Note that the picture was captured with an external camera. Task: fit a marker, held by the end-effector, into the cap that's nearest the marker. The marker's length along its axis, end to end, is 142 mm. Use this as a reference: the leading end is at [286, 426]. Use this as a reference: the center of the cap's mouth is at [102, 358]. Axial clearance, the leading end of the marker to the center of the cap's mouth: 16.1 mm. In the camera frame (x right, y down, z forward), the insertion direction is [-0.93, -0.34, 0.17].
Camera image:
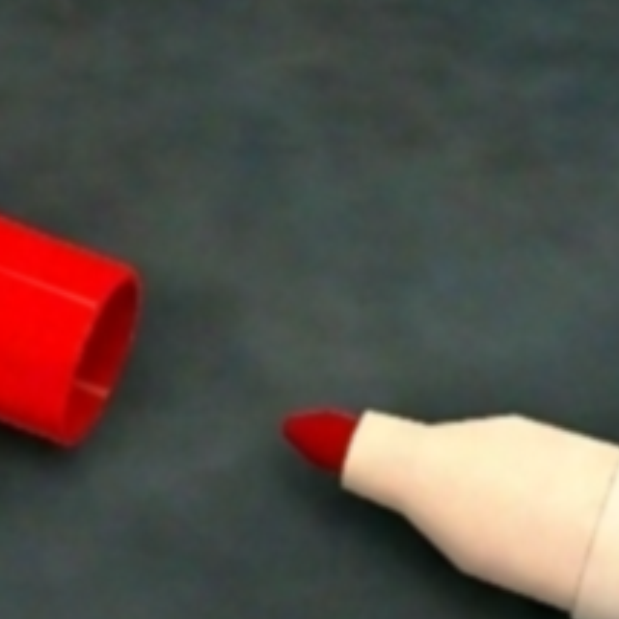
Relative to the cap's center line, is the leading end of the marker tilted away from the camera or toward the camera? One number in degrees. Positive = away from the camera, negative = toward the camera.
4

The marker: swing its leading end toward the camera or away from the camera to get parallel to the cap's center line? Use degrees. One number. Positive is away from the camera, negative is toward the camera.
-4

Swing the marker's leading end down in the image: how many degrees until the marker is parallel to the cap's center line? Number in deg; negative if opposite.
-2

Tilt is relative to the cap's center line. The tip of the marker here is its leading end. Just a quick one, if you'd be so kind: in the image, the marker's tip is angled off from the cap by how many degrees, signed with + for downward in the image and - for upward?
+2°
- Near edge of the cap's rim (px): [82, 350]
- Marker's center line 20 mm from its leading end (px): [525, 505]
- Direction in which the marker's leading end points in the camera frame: [-0.93, -0.29, 0.23]
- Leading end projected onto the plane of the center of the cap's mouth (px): [103, 356]
